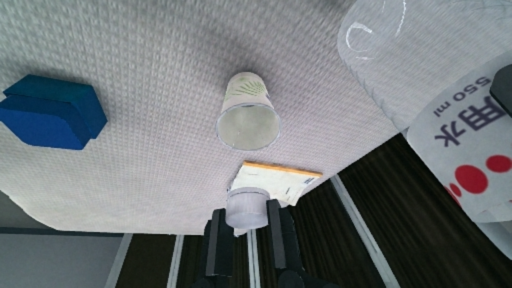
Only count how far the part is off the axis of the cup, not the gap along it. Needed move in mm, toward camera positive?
-12.7 mm
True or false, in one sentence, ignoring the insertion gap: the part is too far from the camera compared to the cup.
False, it is not too far from the camera.
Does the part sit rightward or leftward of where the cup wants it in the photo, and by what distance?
Leftward, 5.2 mm
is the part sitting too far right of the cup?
no
